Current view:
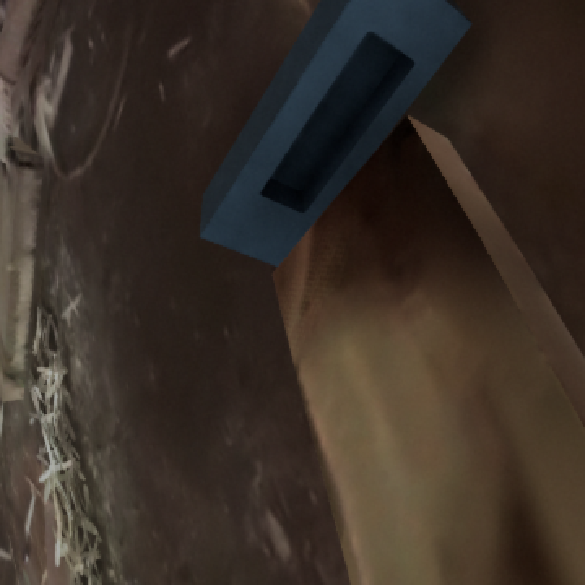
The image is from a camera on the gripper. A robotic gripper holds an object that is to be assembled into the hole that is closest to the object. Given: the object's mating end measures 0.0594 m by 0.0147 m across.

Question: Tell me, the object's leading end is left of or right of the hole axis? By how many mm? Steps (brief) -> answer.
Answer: Leading end at [352, 208], hole at [333, 131]
Gap along the axis ≈ 36.0 mm
Pushed straight in, it lands at [336, 138]
Its miss has a component of 1.9 px right
Scale that way ≈ 3.33 px/mm
Offset = 1.9 / 3.33 = 0.6 mm
Answer: right, 0.6 mm
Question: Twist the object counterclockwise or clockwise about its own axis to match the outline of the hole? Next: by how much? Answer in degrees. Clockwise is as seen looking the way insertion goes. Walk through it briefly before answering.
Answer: Across its leading end, its midline runs from [291, 279] to [426, 122]
Matched to the hole, that would run from [294, 280] to [424, 121]
So it's rolled about 1° clockwise
Answer: counterclockwise, 1°
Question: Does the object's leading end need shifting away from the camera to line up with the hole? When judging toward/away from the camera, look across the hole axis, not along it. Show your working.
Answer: Leading end at [352, 208], hole at [333, 131]
Gap along the axis ≈ 36.0 mm
Pushed straight in, it lands at [336, 138]
Its miss has a component of 7.2 px away from the camera
Scale that way ≈ 3.03 px/mm
Offset = 7.2 / 3.03 = 2.4 mm
Answer: no
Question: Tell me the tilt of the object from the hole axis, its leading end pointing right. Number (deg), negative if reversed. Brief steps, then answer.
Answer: Leading end at [352, 208]
50 mm back along its center line: [409, 370]
If it were straight, that would be at [388, 358]
The difference has a component of 18.2 px right
At about 4.98 px/mm, that's 18.2 / 4.98 = 3.7 mm
Its tail end leans asin(3.7 / 50) = 4° that way, so its leading end points left
Answer: -4
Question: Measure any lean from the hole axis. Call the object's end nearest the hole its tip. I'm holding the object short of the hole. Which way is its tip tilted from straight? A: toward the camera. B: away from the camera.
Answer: A
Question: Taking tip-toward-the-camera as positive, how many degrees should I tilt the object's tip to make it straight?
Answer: -7 degrees
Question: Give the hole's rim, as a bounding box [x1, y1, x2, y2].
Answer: [258, 28, 416, 214]
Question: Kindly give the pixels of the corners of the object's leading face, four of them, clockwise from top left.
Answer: [405, 109], [447, 136], [313, 285], [269, 273]
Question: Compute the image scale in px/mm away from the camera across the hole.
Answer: 3.1
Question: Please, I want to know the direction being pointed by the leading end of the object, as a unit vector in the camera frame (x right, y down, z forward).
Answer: [-0.31, -0.75, 0.58]
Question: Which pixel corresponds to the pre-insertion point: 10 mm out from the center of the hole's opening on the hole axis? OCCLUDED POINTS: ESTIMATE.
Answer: [337, 149]
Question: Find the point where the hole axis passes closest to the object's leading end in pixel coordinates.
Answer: [349, 201]
